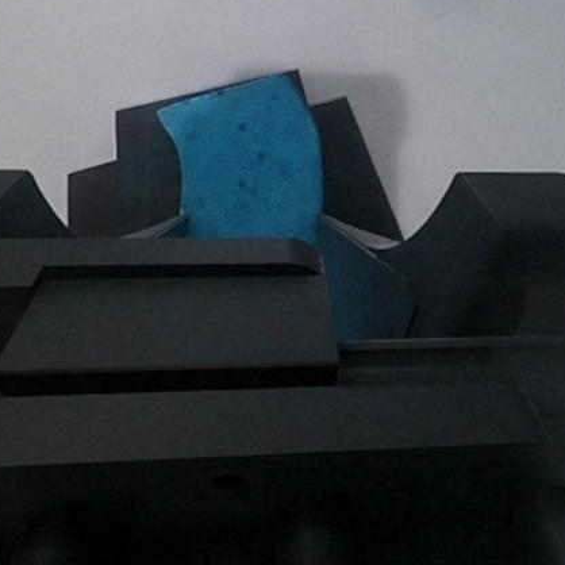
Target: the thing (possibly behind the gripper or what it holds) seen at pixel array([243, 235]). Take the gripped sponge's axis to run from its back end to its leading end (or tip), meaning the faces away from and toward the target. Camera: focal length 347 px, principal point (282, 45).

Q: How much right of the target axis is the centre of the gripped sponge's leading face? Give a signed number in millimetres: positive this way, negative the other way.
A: 2.6
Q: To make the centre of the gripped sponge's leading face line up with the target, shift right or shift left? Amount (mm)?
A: Left, 2.6 mm
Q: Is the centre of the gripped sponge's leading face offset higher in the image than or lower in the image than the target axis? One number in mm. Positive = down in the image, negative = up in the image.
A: -10.3
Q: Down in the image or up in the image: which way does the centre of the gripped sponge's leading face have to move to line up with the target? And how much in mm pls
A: Down, 10.3 mm
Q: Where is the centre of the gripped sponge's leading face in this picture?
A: (251, 209)
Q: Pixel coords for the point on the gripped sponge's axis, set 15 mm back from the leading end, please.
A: (251, 205)
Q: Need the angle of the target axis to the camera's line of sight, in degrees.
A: 2 degrees
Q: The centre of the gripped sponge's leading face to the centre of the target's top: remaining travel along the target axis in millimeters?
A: Hard to tell from nearly end-on: probably 2 to 22 mm. A side view would help.
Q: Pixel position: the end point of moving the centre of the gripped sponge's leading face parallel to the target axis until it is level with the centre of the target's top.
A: (250, 211)
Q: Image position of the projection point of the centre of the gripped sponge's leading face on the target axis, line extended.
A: (244, 234)
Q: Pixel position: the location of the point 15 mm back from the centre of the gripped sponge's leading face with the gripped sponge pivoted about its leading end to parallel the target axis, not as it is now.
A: (252, 206)
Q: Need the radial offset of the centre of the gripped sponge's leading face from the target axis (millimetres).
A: 10.6 mm
